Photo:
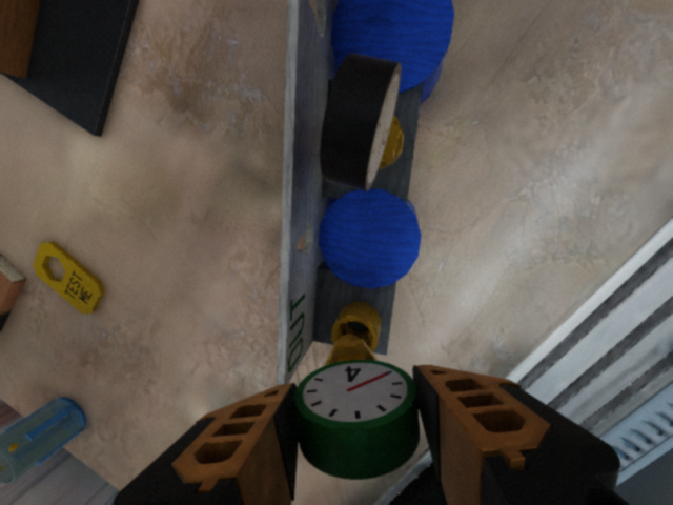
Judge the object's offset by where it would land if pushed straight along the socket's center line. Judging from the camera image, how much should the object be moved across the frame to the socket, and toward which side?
1.3 mm toward the right
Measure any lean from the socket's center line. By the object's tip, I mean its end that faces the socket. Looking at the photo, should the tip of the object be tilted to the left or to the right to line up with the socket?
To the right.
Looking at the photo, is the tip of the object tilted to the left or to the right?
To the left.
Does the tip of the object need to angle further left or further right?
Further right
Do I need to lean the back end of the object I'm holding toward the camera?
No.
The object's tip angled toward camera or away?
away
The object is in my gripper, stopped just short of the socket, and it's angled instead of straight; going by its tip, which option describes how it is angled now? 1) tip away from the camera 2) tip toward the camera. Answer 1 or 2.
1
